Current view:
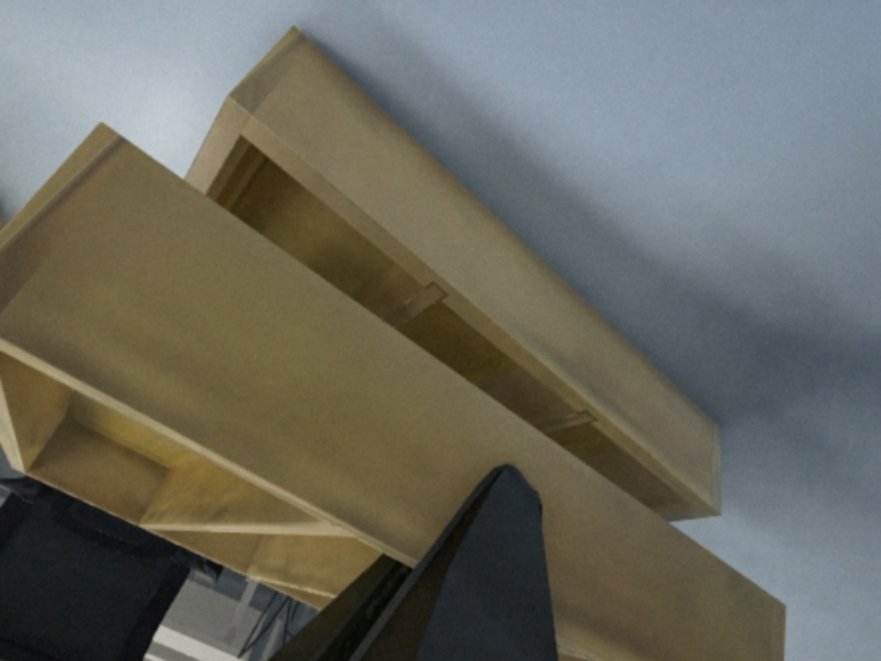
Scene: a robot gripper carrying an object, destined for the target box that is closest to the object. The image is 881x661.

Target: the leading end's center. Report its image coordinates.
(313, 473)
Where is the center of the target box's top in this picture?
(320, 445)
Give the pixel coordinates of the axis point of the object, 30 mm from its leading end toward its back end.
(282, 541)
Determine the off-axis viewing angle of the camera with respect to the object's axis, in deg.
76°
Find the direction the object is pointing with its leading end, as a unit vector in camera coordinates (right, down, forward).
[0.36, -0.83, 0.43]
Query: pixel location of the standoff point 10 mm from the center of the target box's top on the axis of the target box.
(312, 463)
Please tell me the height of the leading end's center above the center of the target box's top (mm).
23 mm
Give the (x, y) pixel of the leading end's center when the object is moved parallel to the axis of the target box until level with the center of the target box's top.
(332, 428)
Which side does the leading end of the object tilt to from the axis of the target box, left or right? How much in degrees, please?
right, 1°
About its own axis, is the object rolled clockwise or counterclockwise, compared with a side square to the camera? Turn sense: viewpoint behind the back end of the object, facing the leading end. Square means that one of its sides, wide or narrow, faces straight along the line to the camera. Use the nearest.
clockwise
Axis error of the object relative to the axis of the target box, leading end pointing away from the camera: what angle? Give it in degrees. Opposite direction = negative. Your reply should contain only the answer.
-8
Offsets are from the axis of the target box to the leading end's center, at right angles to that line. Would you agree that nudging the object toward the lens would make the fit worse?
Yes
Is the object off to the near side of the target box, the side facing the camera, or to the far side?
near
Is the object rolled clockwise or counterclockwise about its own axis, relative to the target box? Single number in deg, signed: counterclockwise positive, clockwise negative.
1
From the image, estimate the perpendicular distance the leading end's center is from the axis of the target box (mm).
21 mm
